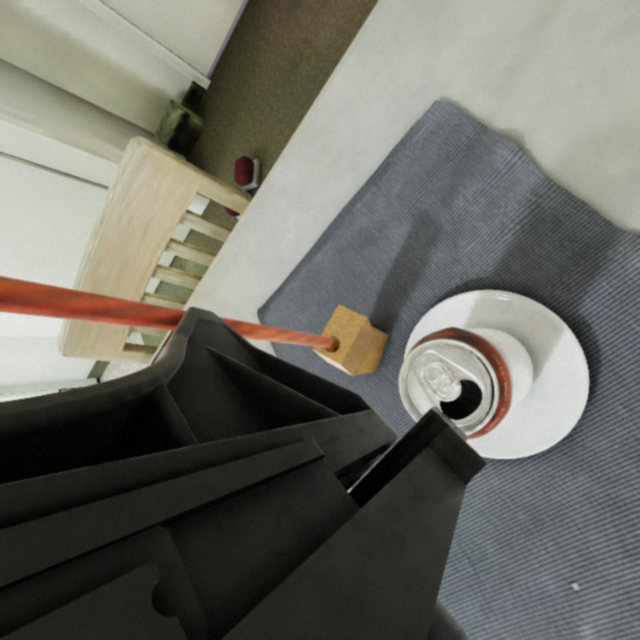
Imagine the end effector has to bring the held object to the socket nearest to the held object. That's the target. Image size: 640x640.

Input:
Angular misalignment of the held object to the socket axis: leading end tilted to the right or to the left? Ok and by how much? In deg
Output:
right, 8°

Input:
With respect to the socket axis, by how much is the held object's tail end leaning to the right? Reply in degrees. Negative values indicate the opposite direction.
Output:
-8

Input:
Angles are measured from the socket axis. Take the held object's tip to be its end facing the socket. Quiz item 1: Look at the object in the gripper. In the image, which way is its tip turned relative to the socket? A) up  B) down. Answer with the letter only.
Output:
A

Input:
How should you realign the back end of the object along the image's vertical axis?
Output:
Tilt it up

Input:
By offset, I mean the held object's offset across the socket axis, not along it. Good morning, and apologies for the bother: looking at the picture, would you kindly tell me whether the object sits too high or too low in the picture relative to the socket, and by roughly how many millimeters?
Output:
Too low, by 2.9 mm

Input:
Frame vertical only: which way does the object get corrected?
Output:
Toward the top

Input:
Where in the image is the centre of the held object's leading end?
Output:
(328, 342)

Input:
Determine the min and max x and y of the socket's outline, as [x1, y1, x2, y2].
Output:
[323, 336, 339, 352]

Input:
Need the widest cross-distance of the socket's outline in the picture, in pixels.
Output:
17 px

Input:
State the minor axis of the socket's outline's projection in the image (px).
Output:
16 px

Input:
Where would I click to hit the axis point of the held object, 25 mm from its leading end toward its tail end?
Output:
(315, 340)

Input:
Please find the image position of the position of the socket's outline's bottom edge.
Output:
(331, 352)

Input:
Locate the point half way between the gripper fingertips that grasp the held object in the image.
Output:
(192, 321)

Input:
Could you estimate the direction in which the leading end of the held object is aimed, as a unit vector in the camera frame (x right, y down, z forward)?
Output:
[0.40, 0.12, 0.91]

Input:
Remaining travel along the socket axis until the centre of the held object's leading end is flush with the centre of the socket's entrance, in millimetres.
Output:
15.8 mm

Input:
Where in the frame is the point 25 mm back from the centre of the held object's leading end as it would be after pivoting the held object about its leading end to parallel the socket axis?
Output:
(319, 333)

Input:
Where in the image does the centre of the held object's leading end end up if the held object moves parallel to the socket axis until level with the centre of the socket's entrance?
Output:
(332, 347)
